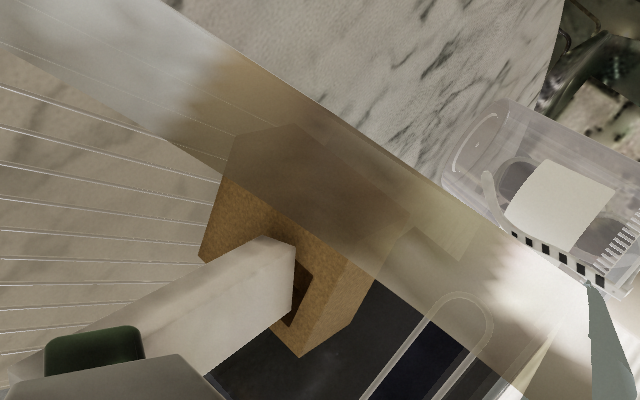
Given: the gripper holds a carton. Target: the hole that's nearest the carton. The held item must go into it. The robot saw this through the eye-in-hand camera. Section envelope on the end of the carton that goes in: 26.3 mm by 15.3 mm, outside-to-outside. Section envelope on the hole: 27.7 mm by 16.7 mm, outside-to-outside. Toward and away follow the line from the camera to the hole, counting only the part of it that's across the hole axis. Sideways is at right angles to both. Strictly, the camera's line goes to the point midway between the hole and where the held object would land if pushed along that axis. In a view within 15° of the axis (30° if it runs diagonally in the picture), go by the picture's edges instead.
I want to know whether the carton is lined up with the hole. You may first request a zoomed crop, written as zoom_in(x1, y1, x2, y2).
zoom_in(80, 80, 400, 400)
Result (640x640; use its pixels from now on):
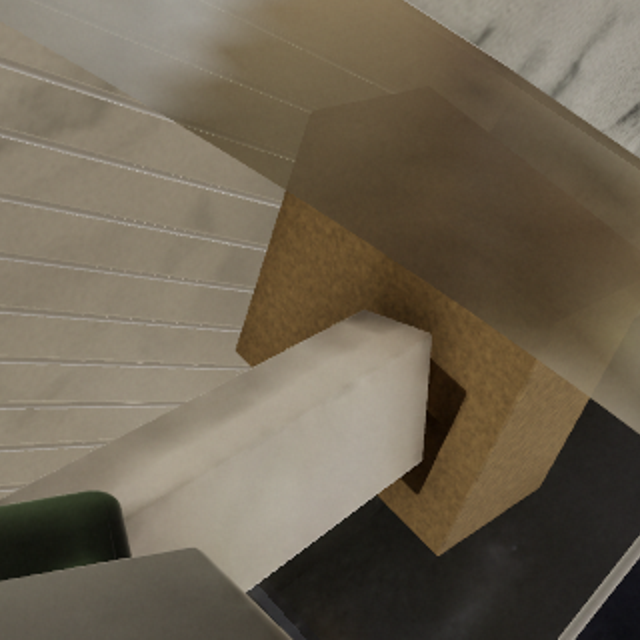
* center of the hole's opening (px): (410, 416)
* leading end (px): (394, 384)
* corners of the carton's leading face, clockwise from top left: (364, 307), (434, 332), (423, 461), (357, 433)
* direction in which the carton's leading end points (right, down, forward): [0.52, -0.27, 0.81]
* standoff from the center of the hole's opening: 1.6 mm
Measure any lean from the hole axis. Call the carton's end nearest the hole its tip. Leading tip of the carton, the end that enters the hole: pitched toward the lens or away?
Away
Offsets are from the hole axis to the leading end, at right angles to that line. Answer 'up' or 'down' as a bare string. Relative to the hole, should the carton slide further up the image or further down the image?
down
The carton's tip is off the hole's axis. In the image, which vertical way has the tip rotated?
Up
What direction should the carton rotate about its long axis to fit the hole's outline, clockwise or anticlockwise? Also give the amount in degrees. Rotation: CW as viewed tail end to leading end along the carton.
20° clockwise
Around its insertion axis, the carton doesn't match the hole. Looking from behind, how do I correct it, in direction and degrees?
Clockwise by 20°
